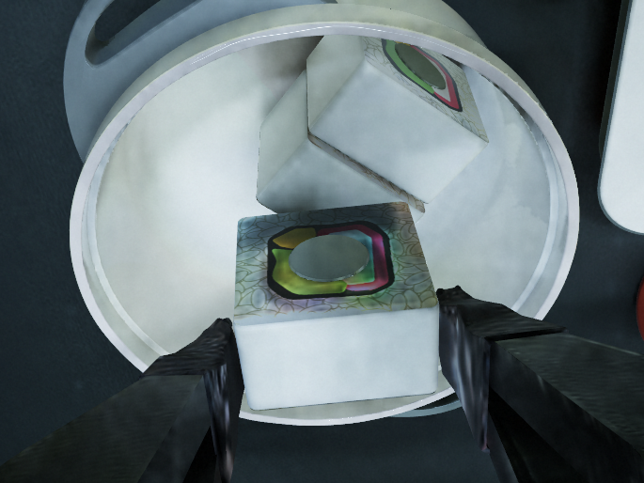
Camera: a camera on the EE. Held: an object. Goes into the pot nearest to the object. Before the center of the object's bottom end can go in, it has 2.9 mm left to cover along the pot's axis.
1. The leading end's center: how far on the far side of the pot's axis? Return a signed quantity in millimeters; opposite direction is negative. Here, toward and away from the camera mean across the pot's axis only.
-6.9
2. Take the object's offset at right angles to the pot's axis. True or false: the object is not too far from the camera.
True
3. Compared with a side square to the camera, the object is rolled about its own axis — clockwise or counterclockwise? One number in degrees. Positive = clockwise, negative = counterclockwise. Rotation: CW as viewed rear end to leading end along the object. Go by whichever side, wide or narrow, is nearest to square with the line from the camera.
1.9
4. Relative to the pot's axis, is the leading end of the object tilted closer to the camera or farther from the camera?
farther
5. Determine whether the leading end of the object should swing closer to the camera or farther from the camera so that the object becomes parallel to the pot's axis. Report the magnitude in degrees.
closer, 4.5 deg
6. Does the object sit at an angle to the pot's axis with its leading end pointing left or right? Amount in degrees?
left, 0.8 deg
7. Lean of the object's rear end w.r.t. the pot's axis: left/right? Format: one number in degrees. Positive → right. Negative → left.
0.8
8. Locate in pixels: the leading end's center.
(325, 249)
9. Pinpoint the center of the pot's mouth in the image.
(325, 265)
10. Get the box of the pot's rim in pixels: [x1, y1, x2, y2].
[80, 37, 566, 419]
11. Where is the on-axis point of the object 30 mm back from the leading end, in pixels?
(336, 335)
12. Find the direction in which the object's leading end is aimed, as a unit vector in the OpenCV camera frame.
[-0.04, -0.58, 0.82]
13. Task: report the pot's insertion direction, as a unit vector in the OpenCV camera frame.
[-0.04, -0.64, 0.77]
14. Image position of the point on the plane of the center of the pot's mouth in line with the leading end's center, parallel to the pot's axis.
(325, 241)
